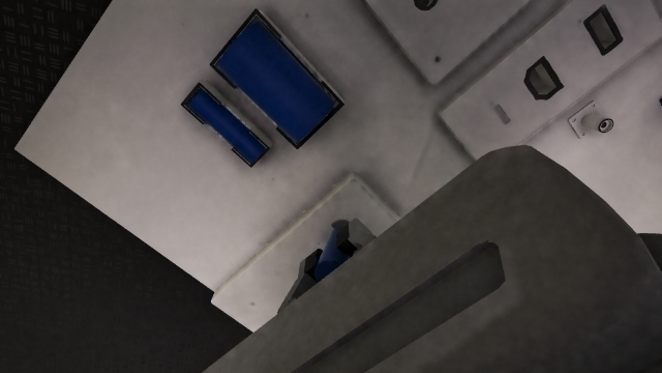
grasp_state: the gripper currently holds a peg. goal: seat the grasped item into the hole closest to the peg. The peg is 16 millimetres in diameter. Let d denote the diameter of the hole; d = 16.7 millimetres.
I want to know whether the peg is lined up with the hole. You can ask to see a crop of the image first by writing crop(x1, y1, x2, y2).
crop(270, 190, 410, 330)
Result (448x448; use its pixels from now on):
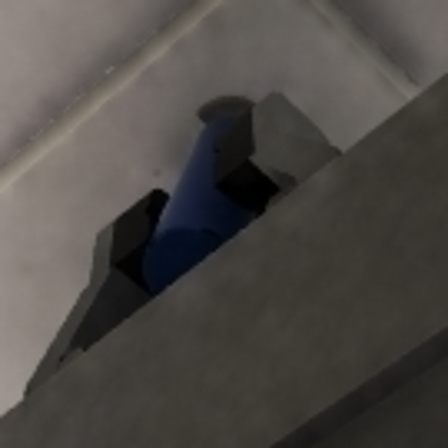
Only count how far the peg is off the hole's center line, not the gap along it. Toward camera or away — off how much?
1.8 mm toward the camera.
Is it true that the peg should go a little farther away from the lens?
Yes
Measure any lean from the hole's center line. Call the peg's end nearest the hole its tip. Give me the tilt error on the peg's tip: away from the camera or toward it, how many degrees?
Away from the camera, 10°
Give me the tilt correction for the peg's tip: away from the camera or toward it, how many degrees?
Toward the camera, 10°
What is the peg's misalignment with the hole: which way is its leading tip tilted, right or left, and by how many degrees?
Right, 9 degrees
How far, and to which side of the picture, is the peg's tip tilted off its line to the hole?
9° to the right
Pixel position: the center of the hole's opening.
(230, 130)
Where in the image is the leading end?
(233, 152)
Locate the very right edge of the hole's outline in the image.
(269, 128)
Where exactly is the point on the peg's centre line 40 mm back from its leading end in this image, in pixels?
(200, 245)
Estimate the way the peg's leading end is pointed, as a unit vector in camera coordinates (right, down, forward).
[0.17, -0.23, 0.96]
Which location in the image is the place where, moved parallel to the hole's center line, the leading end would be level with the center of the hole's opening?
(231, 123)
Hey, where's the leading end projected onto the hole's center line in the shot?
(232, 160)
